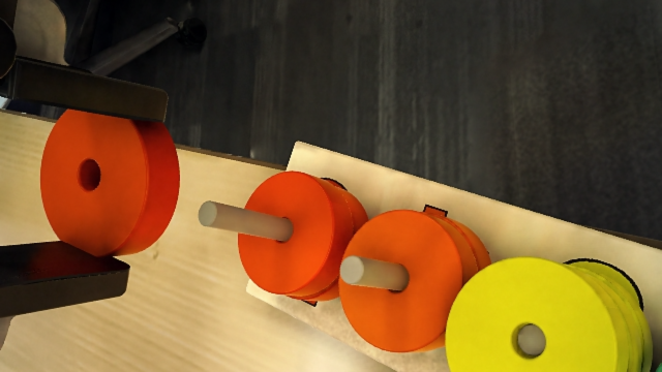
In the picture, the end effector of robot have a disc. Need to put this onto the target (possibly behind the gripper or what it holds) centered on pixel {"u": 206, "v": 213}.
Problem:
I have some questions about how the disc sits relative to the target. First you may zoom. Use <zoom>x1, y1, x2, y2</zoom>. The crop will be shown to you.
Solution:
<zoom>10, 50, 280, 320</zoom>
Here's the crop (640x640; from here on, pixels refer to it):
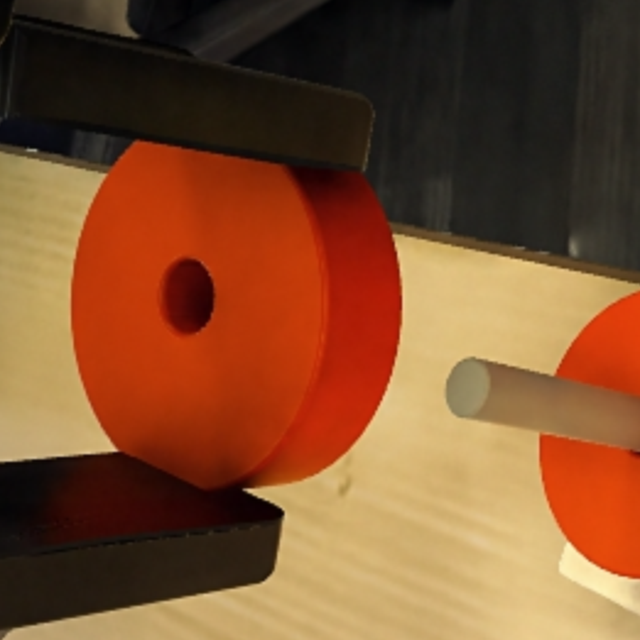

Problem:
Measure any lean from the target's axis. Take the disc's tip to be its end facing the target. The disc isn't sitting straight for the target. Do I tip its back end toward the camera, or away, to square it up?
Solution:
Away

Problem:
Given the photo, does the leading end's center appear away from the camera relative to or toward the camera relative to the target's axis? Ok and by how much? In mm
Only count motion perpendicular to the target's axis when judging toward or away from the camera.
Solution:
8.7 mm away

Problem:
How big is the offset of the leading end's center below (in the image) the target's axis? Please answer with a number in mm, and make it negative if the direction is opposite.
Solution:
-4.0

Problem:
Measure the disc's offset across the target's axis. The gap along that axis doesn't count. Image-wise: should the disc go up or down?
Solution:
Down
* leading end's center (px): [271, 305]
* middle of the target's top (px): [464, 386]
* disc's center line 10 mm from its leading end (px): [190, 303]
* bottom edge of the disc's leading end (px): [251, 481]
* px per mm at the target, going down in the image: 9.2
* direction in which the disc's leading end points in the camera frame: [0.51, 0.01, 0.86]
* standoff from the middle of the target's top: 20.4 mm
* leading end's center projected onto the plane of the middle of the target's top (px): [420, 340]
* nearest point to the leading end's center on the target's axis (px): [314, 355]
